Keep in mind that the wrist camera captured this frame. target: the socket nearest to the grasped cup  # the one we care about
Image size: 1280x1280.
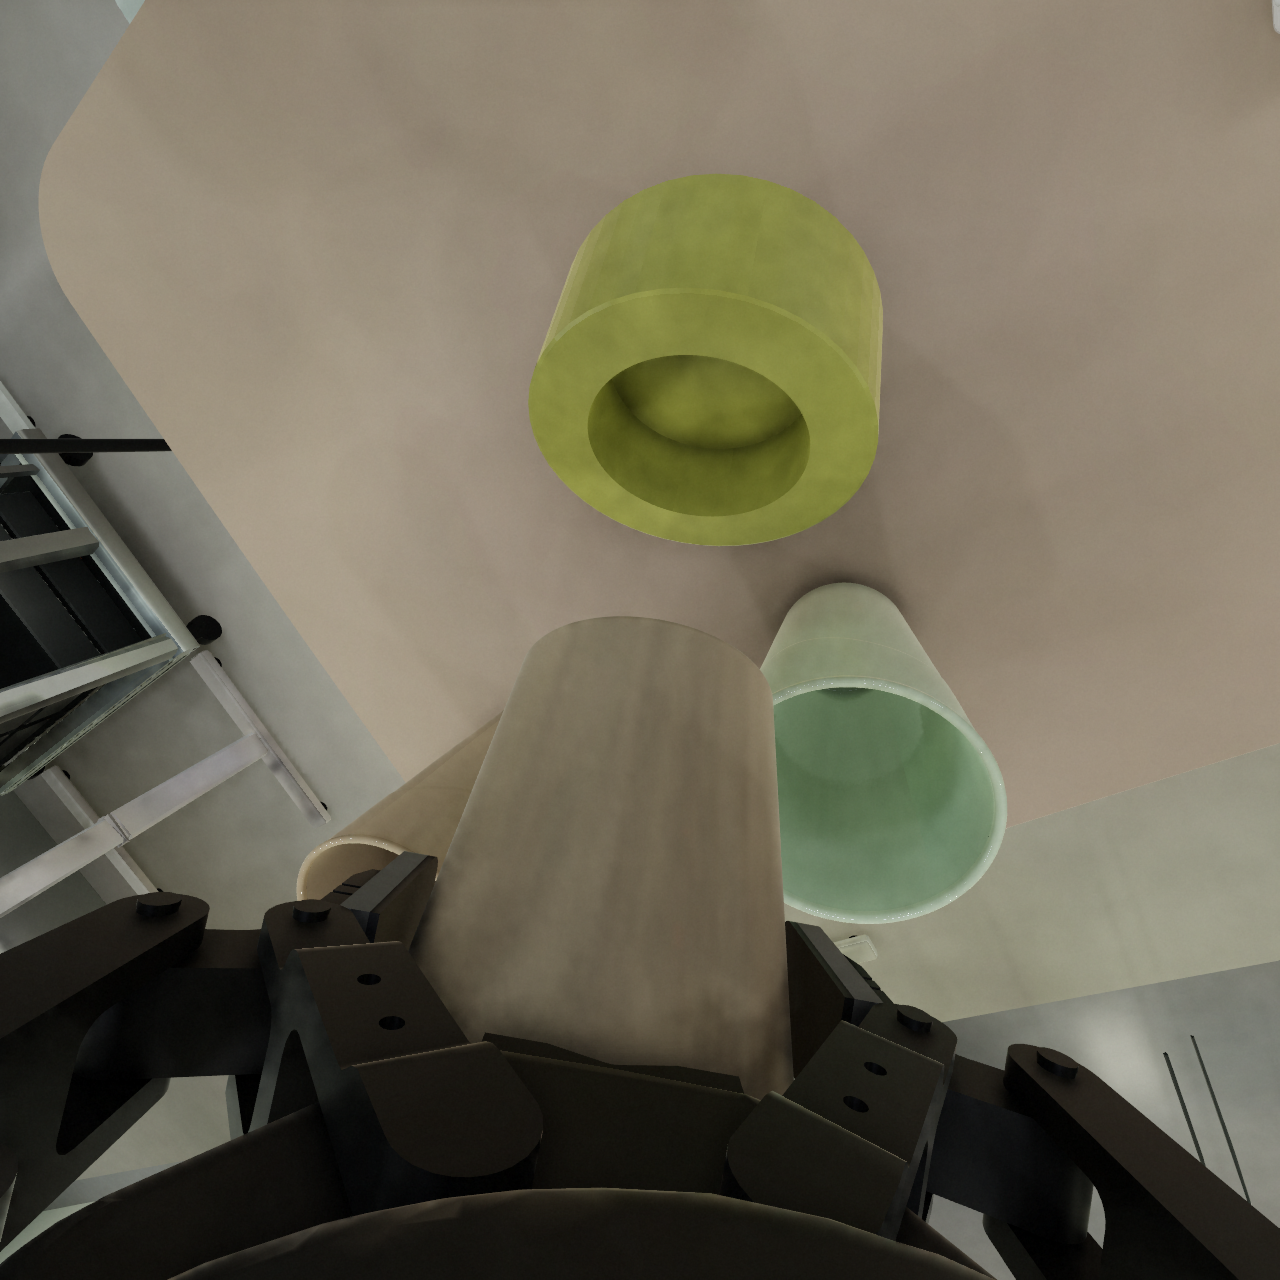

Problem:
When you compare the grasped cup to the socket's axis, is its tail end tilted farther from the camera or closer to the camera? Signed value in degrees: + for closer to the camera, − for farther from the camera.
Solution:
10
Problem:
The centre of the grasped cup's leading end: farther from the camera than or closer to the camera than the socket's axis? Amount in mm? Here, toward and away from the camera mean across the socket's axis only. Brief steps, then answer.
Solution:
Leading end at (646, 690), socket at (696, 447)
Gap along the axis ≈ 94.7 mm
Pushed straight in, it lands at (699, 420)
Its miss has a component of 27.4 px closer to the camera
Scale that way ≈ 2.18 px/mm
Offset = 27.4 / 2.18 = 12.6 mm
So: 12.6 mm closer
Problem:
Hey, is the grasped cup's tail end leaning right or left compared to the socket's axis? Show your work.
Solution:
Leading end at (646, 690)
50 mm back along its center line: (613, 886)
If it were straight, that would be at (606, 892)
The difference has a component of 6.2 px right
At about 4.51 px/mm, that's 6.2 / 4.51 = 1.4 mm
Its tail end leans asin(1.4 / 50) = 2° that way, so its leading end points left
So: right
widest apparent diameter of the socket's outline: 224 px
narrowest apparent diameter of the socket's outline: 158 px
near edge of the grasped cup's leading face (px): (659, 615)
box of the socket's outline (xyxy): [587, 354, 810, 516]
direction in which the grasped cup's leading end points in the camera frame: [0.14, -0.80, 0.58]
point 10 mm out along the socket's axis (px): (691, 470)
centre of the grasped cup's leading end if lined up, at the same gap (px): (645, 707)
